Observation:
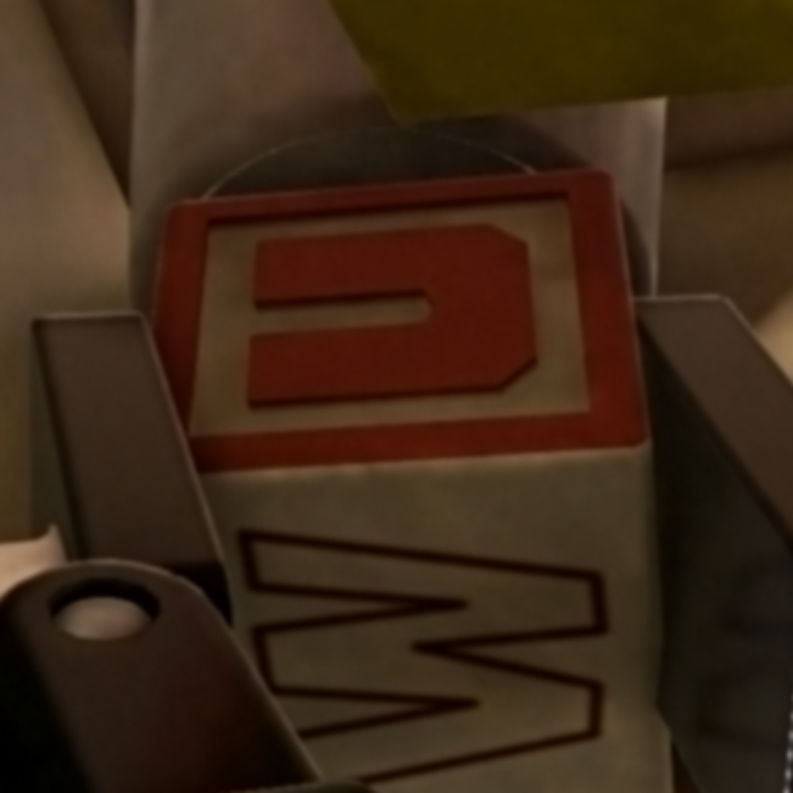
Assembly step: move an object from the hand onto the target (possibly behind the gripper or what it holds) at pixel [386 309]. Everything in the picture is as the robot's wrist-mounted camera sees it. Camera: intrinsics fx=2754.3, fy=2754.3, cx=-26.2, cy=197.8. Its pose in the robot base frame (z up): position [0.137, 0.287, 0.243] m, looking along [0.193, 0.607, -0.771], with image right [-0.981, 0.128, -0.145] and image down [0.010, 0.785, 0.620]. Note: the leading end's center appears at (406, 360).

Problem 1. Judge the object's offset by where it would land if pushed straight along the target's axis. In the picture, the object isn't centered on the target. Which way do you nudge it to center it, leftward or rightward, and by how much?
Leftward, 2 mm
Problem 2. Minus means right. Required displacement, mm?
2 mm
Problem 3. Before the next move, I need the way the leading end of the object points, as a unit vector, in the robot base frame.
[0.04, 0.10, -0.99]
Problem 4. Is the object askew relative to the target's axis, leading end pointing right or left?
Left
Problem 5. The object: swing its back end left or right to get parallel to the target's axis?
Left
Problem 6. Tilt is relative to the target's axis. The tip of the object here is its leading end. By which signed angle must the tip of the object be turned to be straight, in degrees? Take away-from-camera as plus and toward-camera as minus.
-6°
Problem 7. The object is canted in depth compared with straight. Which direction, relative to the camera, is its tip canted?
Away from the camera
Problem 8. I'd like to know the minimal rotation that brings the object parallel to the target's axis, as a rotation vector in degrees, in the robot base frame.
[-6, 2, 0]
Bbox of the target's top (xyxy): [126, 99, 656, 496]
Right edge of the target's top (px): (656, 321)
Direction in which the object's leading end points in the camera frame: [0.12, -0.54, 0.83]
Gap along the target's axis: 6 mm
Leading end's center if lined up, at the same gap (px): (383, 362)
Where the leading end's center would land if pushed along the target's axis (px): (407, 306)
